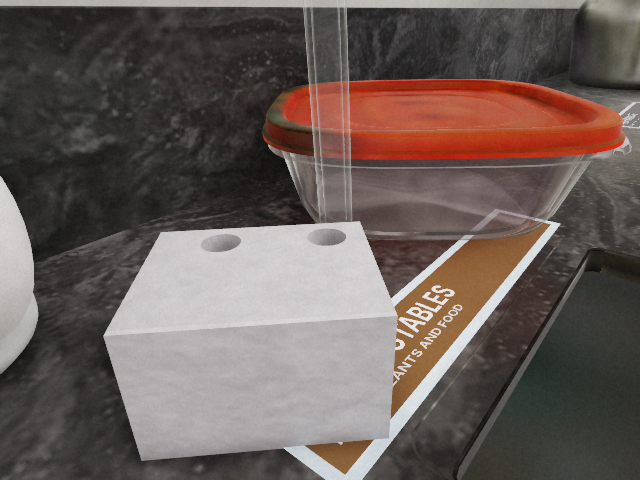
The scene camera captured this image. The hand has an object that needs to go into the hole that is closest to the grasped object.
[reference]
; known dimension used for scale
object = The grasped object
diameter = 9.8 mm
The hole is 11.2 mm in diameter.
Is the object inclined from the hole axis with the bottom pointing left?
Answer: No

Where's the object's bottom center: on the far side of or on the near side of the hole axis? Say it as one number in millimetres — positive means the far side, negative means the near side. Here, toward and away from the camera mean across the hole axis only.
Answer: 6

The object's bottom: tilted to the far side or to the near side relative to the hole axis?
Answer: Far side
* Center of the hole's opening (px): (326, 236)
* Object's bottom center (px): (335, 218)
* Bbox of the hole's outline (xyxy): [307, 228, 346, 245]
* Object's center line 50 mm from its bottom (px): (326, 33)
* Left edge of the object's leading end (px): (319, 219)
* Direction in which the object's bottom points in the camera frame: [0.06, 0.85, 0.53]
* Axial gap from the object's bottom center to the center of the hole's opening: 3 mm
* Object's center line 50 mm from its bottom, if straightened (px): (334, 31)
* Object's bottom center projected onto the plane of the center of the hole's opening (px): (336, 227)
